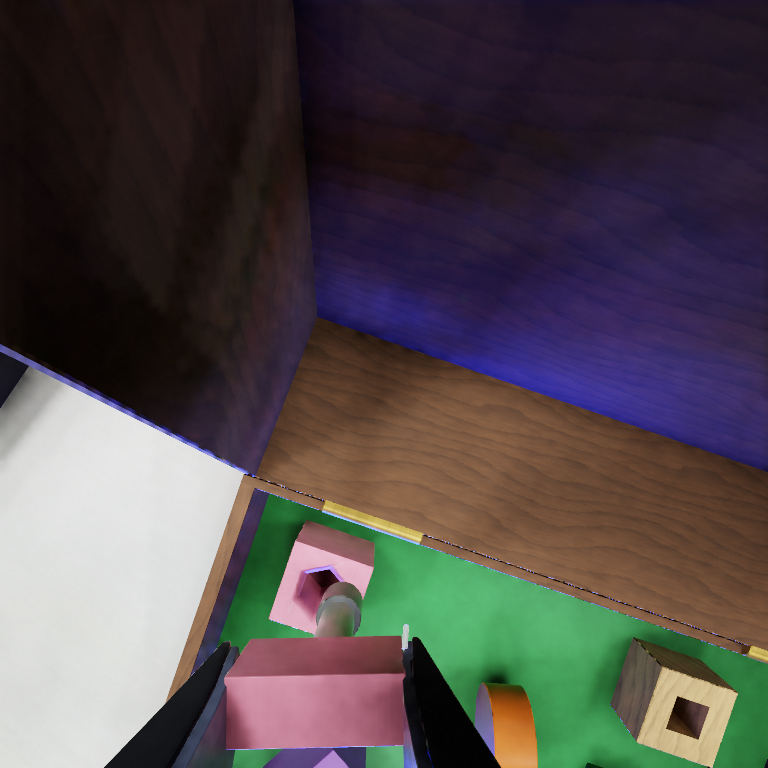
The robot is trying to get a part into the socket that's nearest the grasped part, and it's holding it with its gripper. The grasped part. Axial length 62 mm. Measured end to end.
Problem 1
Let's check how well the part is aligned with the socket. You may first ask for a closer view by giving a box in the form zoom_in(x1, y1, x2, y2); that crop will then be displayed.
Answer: zoom_in(240, 490, 470, 720)
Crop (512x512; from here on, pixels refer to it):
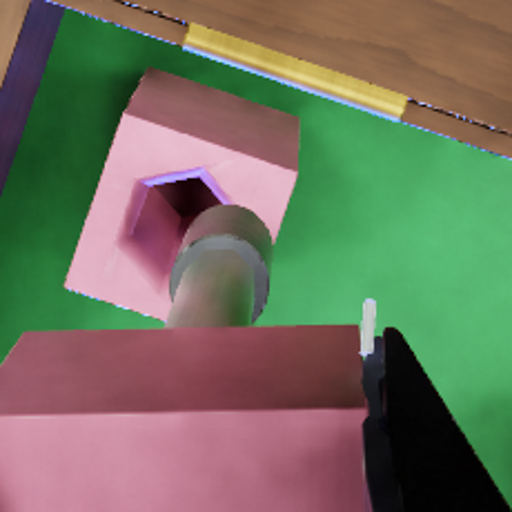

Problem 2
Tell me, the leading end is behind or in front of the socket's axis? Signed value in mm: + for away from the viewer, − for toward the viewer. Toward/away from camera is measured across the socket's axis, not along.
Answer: -6.3

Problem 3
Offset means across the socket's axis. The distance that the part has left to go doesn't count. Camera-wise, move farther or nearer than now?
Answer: Farther

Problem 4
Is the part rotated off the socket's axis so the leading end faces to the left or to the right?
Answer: right

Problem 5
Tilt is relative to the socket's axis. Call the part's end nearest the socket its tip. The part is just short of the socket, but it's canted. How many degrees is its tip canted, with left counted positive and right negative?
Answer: -2°

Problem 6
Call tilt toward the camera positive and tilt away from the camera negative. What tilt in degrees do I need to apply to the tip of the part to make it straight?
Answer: +7°

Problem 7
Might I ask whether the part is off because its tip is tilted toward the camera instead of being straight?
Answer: No
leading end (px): (228, 250)
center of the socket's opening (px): (180, 230)
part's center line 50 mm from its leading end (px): (184, 423)
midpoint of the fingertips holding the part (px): (185, 384)
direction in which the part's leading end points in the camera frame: [0.00, 0.11, 0.99]
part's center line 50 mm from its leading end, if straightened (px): (186, 497)
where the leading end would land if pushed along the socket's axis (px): (237, 197)
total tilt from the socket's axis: 7°
